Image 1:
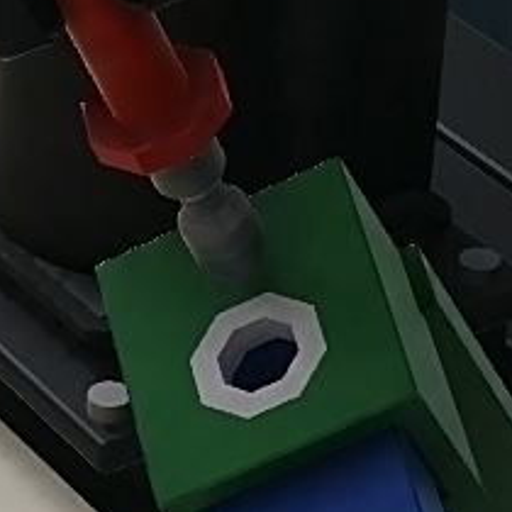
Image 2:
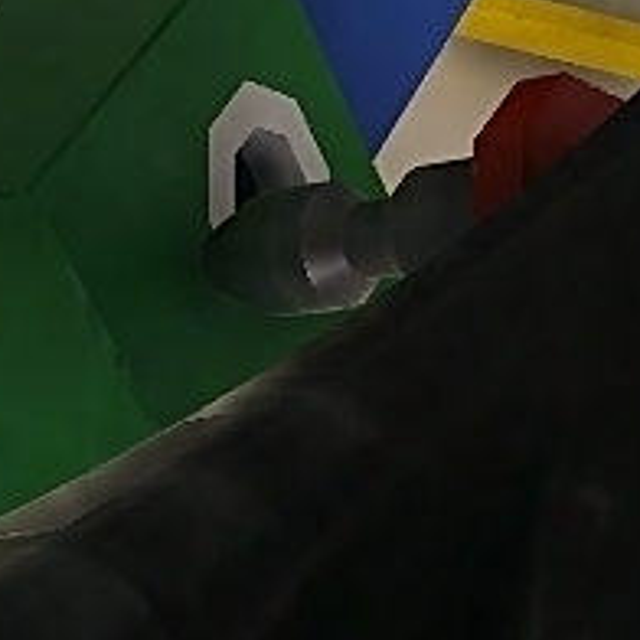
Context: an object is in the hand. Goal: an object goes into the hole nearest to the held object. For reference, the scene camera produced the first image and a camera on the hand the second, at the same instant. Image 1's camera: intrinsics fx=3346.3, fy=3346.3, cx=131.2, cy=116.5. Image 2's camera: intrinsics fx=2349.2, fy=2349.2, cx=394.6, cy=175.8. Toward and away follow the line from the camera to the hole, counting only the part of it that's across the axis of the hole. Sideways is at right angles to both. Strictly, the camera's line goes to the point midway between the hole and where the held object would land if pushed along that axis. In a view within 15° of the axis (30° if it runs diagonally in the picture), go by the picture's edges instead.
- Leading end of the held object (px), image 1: (243, 271)
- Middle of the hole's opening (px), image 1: (258, 355)
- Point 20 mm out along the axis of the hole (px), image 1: (157, 215)
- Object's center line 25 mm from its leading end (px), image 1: (133, 63)
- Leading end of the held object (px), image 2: (219, 261)
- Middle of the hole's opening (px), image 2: (269, 194)
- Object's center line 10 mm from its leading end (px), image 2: (385, 237)
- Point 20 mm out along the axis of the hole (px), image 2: (626, 143)
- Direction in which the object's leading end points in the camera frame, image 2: [-0.80, 0.13, 0.59]
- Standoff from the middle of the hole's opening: 0.12 cm
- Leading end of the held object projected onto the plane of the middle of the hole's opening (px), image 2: (199, 264)
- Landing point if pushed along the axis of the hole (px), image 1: (249, 279)
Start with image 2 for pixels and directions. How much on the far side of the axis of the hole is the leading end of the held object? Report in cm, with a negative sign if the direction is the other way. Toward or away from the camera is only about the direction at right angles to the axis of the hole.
-0.70
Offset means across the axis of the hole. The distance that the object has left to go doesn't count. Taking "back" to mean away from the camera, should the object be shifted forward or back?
back
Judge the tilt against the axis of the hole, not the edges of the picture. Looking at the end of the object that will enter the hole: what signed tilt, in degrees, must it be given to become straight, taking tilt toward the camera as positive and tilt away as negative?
6°
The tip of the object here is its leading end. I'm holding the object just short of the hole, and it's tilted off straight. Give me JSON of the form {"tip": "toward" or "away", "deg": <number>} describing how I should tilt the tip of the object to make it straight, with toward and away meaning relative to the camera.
{"tip": "toward", "deg": 6}
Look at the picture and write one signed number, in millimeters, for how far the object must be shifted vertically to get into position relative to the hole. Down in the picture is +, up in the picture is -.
-3.0 mm
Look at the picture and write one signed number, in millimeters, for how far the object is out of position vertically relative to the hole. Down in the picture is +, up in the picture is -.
+3.0 mm
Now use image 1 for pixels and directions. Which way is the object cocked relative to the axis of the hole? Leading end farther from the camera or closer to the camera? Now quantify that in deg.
Closer, 4 deg
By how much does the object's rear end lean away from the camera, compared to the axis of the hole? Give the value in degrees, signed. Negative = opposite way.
4
